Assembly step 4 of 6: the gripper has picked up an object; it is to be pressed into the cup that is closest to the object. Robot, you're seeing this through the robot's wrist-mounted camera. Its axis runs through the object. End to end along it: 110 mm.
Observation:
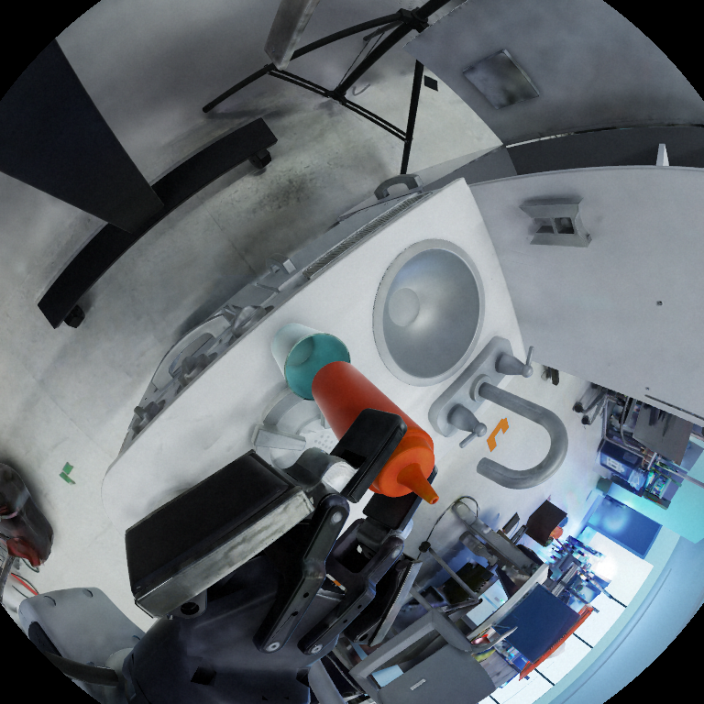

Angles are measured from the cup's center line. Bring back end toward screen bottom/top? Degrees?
Toward screen top, 3°

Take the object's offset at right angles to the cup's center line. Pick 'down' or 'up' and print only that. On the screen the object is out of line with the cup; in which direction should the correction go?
up

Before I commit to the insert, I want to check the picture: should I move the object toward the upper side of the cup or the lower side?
Move it toward the upper side in the picture.

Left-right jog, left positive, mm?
8.2 mm

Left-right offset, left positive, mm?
-8.2 mm

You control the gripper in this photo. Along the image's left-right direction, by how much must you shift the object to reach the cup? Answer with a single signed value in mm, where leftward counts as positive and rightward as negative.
+8.2 mm

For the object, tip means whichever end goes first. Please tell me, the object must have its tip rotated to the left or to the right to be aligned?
To the left.
